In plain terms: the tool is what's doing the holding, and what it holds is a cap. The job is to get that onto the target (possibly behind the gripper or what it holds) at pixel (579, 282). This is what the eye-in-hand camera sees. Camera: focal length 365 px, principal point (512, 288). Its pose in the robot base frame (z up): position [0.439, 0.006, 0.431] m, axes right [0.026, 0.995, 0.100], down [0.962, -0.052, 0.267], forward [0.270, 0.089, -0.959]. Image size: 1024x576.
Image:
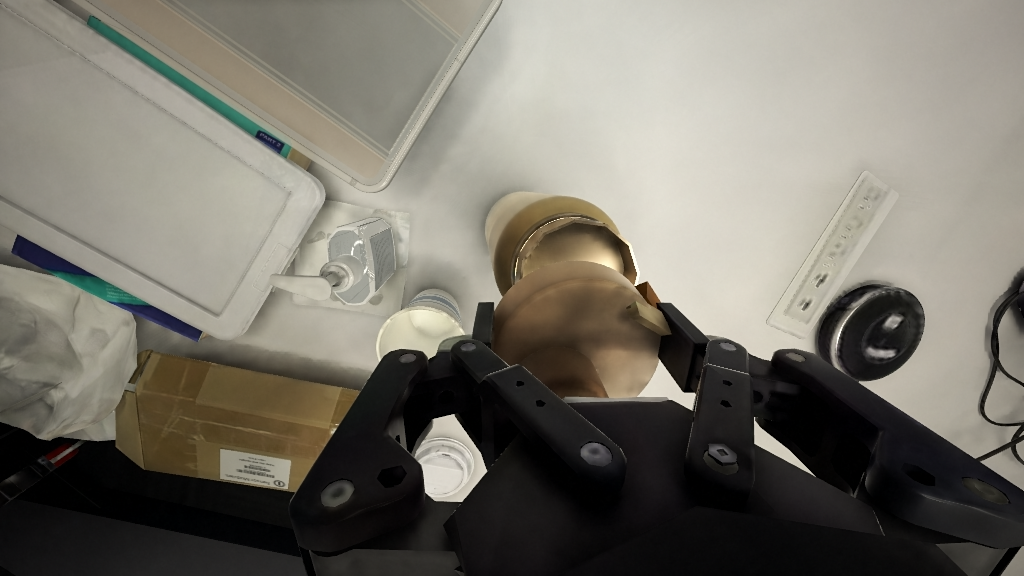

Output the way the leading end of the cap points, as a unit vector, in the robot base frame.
[-0.13, 0.01, -0.99]

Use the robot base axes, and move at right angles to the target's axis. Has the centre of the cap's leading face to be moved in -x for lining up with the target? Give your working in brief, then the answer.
Move right ≈ 12.3 mm, along [0.03, 1.00, 0.00]
Move down in the image ≈ -18.6 mm, along [1.00, -0.03, 0.00]
x: 12.3 × 0.03 + -18.6 × 1.0 = -18.2 mm
Answer: Yes

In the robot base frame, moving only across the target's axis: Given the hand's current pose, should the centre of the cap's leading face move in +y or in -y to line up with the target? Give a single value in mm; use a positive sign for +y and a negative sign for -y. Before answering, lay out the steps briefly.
Move right ≈ 12.3 mm, along [0.03, 1.00, 0.00]
Move down in the image ≈ -18.6 mm, along [1.00, -0.03, 0.00]
y: 12.3 × 1.0 + -18.6 × -0.03 = 12.9 mm
Answer: 12.9

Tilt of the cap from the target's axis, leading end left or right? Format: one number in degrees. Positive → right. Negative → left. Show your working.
Leading end at (567, 334)
30 mm back along its center line: (584, 372)
If it were straight, that would be at (586, 364)
The difference has a component of 0.6 px left
At about 2.43 px/mm, that's 0.6 / 2.43 = 0.2 mm
Its rear end leans asin(0.2 / 30) = 0° that way
Answer: 0

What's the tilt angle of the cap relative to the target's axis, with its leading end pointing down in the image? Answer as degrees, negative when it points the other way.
-7

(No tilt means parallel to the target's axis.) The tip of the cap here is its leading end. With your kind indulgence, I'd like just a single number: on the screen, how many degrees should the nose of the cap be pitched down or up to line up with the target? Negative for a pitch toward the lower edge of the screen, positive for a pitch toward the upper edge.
-7°

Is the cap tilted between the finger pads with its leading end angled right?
No

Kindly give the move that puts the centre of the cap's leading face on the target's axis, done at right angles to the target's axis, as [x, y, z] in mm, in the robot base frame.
[-18.3, 12.8, 0.0]

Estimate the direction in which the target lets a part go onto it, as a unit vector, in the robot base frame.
[0.00, 0.00, -1.00]

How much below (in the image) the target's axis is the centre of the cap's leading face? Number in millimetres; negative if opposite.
18.6

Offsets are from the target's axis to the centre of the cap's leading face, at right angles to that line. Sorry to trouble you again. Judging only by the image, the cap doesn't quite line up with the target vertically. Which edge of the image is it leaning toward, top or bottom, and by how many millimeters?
Bottom, 18.6 mm

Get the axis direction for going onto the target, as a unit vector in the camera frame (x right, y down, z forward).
[-0.10, -0.27, 0.96]

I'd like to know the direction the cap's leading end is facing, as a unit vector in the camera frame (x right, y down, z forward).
[-0.09, -0.39, 0.92]

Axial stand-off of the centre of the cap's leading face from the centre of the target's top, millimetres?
26.9 mm

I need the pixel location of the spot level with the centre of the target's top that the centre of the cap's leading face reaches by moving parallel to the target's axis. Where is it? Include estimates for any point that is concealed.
(555, 315)
